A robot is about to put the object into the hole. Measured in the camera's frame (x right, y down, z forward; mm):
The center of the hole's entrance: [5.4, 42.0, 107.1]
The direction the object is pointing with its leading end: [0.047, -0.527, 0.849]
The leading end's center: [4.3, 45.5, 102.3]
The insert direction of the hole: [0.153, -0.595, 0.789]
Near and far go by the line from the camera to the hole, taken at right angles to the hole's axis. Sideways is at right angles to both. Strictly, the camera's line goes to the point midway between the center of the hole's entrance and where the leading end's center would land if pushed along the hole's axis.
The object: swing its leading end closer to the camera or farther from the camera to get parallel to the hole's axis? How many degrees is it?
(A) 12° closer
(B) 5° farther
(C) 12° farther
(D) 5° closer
D

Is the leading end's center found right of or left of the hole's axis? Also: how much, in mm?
0.2 mm left

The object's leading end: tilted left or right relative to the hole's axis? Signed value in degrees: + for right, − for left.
-6
